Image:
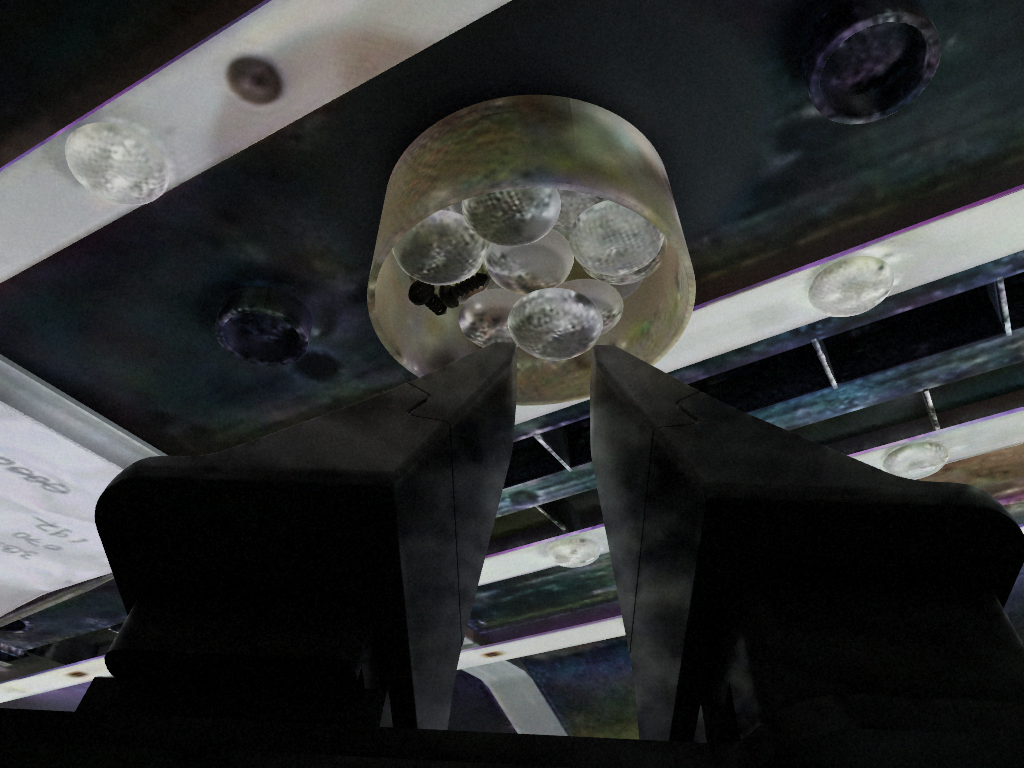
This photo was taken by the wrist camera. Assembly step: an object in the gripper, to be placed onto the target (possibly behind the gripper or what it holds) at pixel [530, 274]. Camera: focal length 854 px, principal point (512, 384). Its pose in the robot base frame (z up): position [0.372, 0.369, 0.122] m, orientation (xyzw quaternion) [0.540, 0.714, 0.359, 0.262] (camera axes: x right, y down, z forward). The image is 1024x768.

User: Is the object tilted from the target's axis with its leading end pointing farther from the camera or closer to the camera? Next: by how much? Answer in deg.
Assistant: 1.9° farther

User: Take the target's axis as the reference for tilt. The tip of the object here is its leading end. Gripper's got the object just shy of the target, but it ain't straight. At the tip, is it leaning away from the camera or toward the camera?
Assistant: Away

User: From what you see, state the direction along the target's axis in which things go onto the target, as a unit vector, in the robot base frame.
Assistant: [0.00, 0.00, -1.00]

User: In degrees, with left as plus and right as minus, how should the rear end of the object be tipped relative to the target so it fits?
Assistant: -3.8°

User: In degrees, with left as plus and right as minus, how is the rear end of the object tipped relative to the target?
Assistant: +3.8°

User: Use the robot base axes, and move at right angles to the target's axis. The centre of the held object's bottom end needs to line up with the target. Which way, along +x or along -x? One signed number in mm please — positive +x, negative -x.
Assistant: 1

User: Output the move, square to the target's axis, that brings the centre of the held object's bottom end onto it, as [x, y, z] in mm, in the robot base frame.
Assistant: [1.5, -3.6, 0.0]

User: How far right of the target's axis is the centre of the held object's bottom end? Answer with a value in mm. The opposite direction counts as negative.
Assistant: 4

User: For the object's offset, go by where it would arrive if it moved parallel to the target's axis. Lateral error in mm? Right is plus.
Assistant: 4 mm
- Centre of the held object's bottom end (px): (555, 320)
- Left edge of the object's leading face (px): (507, 320)
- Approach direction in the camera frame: [-0.01, -0.80, 0.60]
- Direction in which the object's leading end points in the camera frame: [0.06, -0.78, 0.63]

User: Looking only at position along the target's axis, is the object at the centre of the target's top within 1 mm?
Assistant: No
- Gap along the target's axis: 11 mm
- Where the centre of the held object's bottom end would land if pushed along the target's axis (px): (552, 272)
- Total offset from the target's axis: 4 mm
